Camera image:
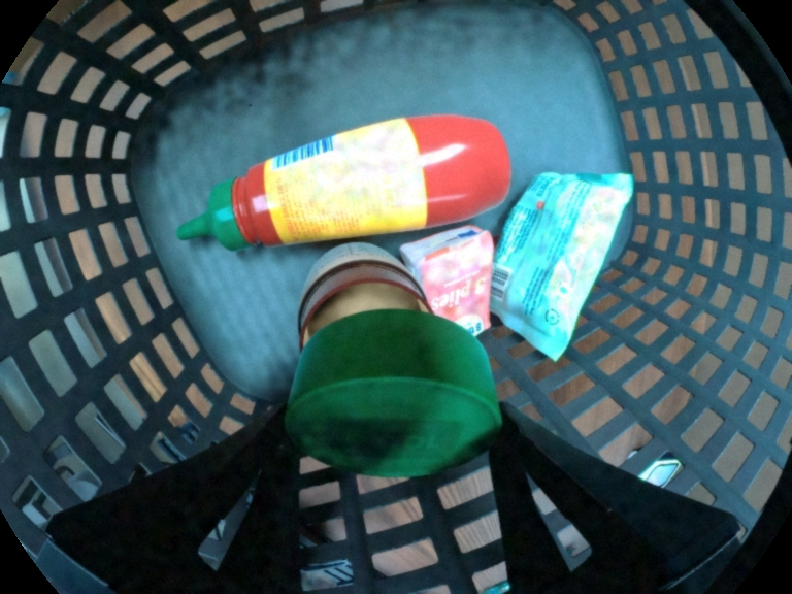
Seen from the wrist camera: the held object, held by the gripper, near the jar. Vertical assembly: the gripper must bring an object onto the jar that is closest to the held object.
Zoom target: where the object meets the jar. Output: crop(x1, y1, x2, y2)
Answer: crop(250, 170, 600, 520)
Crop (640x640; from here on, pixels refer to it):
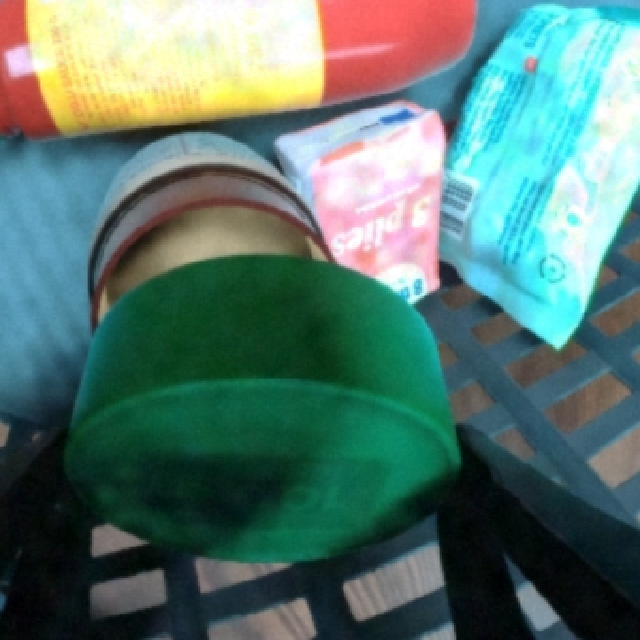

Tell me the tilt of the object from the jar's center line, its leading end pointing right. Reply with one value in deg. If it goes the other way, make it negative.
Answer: +15

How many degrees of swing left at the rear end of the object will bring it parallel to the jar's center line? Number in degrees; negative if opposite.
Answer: -15

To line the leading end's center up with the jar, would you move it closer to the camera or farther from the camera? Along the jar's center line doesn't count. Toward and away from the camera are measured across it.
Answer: closer

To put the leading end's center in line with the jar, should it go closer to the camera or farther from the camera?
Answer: closer

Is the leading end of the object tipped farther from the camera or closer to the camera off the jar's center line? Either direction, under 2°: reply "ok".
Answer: closer

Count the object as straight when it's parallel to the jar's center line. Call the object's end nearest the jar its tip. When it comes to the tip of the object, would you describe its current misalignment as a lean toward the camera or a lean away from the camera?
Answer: Toward

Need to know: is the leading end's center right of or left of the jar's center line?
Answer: right

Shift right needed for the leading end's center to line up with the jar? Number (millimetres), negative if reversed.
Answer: -4.3

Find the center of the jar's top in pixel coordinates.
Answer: [222, 325]

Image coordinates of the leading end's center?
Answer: [263, 388]

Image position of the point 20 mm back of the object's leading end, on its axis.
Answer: [262, 479]

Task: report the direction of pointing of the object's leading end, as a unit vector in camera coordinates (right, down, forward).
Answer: [0.01, -0.60, 0.80]

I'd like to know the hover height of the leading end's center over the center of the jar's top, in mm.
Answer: 22.8 mm

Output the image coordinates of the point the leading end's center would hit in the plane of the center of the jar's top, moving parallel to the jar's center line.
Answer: [244, 333]

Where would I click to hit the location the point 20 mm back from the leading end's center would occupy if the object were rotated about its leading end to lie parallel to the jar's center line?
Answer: [286, 453]

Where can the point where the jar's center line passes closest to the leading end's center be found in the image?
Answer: [237, 380]
